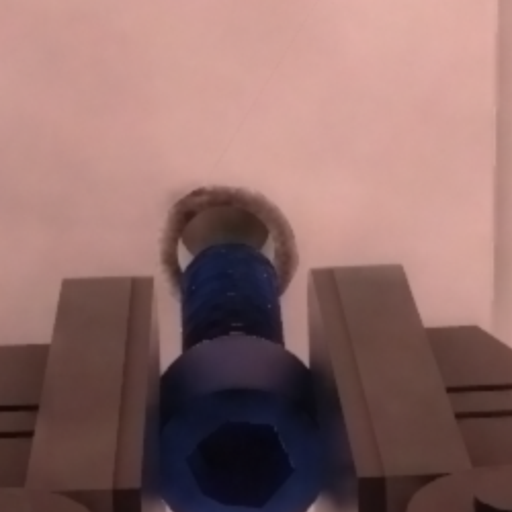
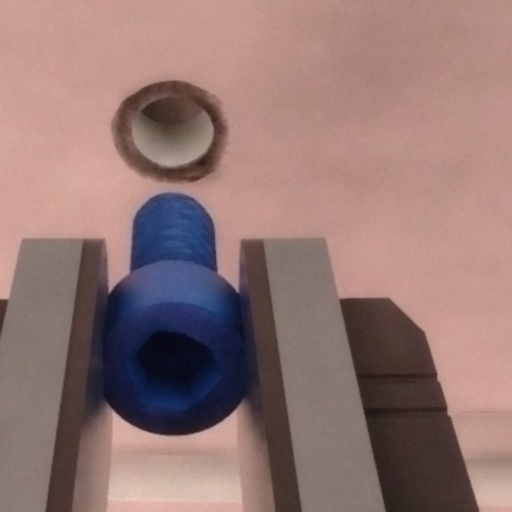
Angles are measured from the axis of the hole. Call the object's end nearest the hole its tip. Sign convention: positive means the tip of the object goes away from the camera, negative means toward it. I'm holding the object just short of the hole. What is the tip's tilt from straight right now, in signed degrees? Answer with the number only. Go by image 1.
-9.7

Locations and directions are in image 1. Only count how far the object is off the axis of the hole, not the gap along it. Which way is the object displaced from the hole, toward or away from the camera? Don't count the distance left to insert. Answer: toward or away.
toward

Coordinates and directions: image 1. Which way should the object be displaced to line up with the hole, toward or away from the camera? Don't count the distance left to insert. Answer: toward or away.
away

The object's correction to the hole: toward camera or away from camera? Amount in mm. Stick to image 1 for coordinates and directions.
Away from camera, 2.0 mm.
